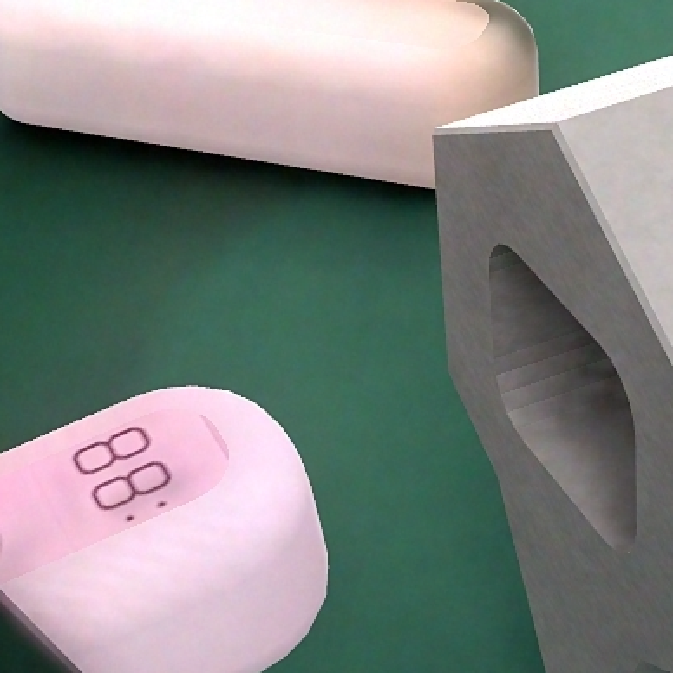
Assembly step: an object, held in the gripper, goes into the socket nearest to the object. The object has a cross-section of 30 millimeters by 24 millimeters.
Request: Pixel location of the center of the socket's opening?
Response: [560, 396]
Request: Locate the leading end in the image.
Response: [303, 485]
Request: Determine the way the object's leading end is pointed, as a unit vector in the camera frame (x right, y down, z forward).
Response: [0.91, -0.38, 0.18]
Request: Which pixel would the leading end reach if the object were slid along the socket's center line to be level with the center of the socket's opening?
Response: [508, 415]
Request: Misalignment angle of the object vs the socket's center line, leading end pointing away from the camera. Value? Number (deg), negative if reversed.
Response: -4
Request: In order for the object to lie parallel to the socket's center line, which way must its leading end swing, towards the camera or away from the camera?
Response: away
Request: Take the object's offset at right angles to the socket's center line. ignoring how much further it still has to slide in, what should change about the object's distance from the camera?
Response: make it closer
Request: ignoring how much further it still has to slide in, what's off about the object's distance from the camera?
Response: it's too far
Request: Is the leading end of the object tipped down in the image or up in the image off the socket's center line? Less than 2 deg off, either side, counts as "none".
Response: up
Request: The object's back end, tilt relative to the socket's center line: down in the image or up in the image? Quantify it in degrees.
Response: down, 5 deg
